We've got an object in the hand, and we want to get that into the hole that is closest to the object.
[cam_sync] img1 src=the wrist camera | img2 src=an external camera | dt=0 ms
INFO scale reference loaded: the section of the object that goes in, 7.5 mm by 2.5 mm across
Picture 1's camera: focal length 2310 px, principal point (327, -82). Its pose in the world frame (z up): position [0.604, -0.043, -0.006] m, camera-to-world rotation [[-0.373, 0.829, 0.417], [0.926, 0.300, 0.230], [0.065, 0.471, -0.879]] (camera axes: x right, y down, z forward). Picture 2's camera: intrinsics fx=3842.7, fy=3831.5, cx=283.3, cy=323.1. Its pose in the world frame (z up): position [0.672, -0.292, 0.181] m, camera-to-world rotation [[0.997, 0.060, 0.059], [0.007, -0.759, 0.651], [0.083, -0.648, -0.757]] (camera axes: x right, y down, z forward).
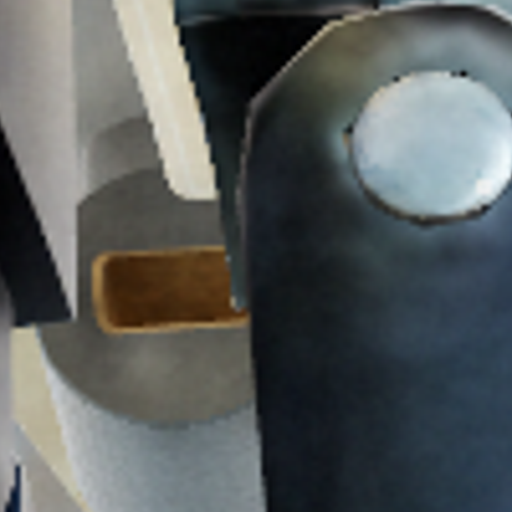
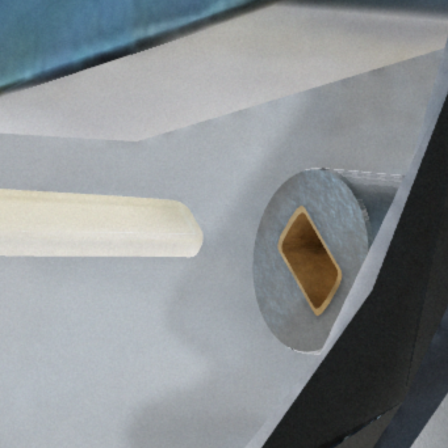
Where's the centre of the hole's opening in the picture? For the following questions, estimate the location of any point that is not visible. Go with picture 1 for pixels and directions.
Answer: (176, 288)
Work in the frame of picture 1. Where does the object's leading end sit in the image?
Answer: (221, 183)
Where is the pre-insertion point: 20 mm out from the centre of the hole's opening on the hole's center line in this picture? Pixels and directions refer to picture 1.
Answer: (155, 149)
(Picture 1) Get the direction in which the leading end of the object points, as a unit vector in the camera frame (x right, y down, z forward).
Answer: [0.05, 0.57, 0.82]
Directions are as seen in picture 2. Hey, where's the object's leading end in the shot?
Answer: (192, 229)
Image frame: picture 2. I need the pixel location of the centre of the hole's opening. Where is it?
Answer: (309, 260)
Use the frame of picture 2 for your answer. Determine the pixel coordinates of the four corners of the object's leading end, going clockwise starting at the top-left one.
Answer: (184, 199), (211, 243), (200, 259), (174, 214)
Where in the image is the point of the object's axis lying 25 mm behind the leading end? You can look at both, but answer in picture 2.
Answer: (9, 218)
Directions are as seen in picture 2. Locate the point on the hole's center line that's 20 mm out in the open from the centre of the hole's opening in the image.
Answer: (167, 250)
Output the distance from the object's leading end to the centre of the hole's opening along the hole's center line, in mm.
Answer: 14.4 mm
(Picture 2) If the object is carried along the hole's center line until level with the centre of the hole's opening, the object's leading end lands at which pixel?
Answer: (293, 237)
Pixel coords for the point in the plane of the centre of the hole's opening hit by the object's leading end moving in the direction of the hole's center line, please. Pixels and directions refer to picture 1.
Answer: (231, 280)
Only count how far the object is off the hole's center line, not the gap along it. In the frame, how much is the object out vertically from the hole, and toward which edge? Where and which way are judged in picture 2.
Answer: 2.5 mm, toward the top edge
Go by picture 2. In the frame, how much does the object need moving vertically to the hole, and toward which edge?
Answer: 2.5 mm, toward the bottom edge
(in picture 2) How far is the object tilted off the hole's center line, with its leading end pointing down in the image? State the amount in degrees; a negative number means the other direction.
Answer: -1.0
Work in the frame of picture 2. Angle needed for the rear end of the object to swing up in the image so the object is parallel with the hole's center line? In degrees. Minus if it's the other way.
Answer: 1.0
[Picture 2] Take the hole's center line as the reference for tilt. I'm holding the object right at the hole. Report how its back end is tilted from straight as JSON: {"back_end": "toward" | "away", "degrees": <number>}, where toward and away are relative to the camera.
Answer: {"back_end": "toward", "degrees": 1.8}
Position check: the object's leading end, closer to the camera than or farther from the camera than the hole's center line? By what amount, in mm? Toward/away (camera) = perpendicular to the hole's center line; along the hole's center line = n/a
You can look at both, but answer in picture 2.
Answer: Farther, 3.2 mm
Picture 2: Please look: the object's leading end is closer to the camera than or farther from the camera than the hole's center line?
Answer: Farther
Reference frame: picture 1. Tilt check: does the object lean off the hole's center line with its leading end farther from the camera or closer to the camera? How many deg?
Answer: Farther, 0.3°
